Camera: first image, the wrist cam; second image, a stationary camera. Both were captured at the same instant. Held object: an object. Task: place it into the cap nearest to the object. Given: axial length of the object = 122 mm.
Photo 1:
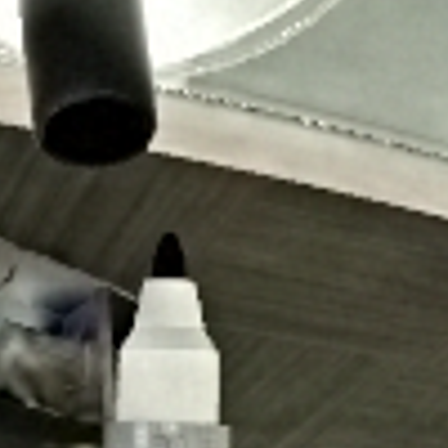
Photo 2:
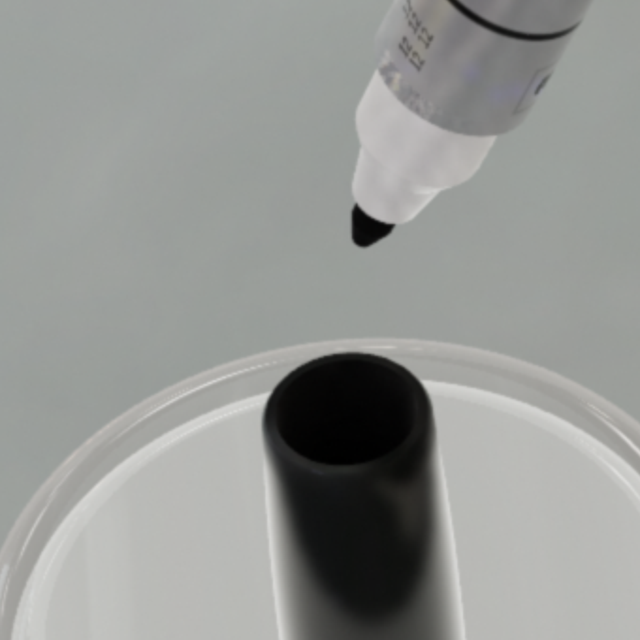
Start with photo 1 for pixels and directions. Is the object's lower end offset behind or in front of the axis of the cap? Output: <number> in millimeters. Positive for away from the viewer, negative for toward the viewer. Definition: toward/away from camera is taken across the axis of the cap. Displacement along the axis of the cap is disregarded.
4.1

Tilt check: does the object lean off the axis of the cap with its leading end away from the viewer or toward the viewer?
toward

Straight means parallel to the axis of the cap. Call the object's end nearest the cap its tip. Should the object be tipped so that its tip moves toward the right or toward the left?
Its tip should move toward the left.

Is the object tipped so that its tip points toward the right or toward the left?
Its tip points toward the right.

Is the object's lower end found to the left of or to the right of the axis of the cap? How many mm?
7.9 mm right

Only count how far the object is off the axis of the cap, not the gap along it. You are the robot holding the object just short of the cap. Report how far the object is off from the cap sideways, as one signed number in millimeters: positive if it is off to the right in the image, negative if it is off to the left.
+7.9 mm
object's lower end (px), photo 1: (169, 232)
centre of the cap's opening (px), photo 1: (95, 132)
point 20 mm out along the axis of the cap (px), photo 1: (108, 260)
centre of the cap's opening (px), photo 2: (346, 412)
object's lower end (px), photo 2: (360, 242)
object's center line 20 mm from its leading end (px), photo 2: (437, 101)
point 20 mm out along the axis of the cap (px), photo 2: (329, 265)
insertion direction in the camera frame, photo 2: [0.04, 0.68, 0.73]
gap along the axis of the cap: 13.9 mm
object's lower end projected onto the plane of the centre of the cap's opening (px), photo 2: (371, 344)
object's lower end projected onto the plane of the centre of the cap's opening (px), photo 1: (158, 146)
